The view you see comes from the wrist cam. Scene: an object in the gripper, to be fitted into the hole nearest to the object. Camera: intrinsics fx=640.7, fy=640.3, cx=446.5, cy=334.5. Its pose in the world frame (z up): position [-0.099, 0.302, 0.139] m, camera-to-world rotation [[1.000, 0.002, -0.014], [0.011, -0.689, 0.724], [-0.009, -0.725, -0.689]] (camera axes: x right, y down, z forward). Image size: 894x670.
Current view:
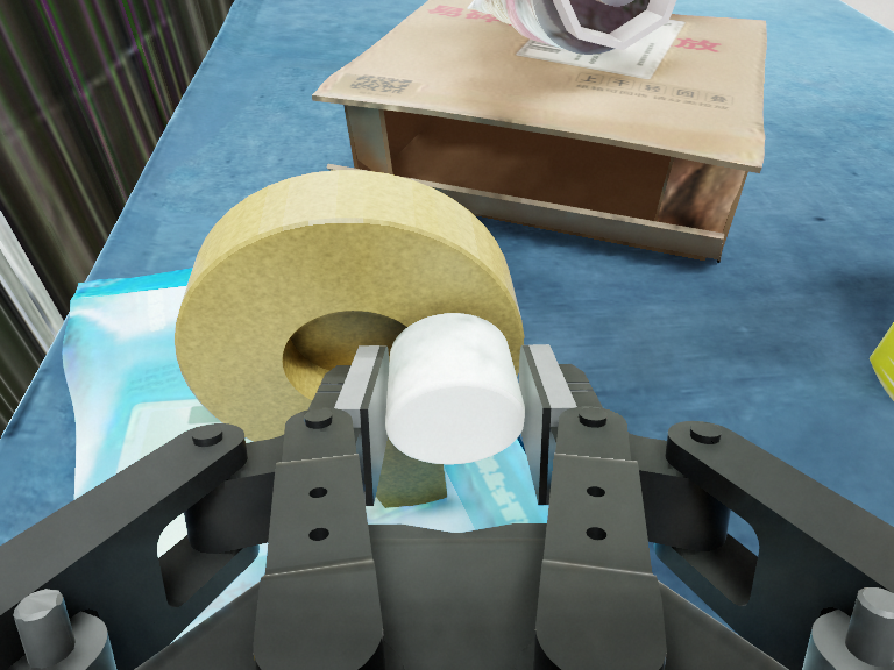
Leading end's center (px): x=449, y=354
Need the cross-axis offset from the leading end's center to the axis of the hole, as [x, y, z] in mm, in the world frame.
[-24.9, -2.4, -4.6]
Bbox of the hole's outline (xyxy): [282, 310, 426, 410]
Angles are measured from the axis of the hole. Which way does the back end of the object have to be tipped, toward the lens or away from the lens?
Toward the lens
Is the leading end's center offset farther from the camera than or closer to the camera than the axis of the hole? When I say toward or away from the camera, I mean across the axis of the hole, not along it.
Closer
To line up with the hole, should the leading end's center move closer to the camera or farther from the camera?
Farther
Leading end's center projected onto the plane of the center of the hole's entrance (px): x=448, y=345
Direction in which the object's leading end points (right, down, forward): [-0.07, -0.72, 0.69]
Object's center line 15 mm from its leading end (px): x=453, y=399
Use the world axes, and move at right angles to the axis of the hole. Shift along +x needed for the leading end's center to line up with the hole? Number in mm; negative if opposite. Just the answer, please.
-24.9
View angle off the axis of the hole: 46 degrees
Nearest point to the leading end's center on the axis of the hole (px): x=355, y=372
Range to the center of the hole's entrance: 17.4 cm
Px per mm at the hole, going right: 3.8
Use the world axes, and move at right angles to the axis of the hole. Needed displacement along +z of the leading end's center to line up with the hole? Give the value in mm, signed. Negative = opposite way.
-4.6
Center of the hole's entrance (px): x=355, y=364
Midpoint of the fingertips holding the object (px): x=454, y=391
